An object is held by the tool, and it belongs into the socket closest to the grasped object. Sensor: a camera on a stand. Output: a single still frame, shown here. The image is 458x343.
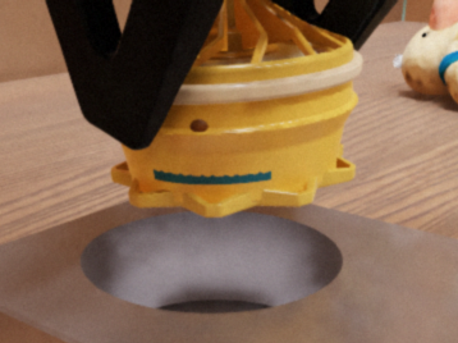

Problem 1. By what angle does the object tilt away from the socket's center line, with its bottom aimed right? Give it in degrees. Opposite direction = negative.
+4
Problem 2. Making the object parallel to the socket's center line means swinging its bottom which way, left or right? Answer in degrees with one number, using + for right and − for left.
-4
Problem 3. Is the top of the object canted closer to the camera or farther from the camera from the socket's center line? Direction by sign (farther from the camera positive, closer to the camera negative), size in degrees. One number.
-1
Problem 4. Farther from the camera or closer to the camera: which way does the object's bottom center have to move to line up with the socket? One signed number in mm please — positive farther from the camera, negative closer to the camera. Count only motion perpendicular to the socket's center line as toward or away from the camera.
-13.3
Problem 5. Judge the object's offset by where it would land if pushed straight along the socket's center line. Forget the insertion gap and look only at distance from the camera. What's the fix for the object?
Move it toward the camera.
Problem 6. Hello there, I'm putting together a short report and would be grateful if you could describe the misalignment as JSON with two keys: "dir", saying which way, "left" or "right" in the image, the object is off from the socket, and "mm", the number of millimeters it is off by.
{"dir": "right", "mm": 4.6}
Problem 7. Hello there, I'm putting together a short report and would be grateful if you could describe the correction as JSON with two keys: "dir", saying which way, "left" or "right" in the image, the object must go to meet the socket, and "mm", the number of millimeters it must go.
{"dir": "left", "mm": 4.6}
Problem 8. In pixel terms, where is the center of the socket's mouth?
(211, 253)
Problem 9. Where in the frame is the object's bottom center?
(233, 174)
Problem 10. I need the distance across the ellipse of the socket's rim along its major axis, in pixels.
263
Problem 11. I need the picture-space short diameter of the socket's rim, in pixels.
102
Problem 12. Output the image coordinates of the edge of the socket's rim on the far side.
(213, 210)
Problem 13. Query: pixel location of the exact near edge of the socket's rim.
(210, 313)
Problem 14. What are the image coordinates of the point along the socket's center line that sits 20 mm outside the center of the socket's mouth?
(210, 154)
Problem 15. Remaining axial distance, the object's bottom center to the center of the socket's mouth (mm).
12.3 mm
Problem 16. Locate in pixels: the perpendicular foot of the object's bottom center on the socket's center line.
(211, 194)
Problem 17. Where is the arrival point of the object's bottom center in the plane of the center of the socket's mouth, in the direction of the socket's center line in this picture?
(233, 230)
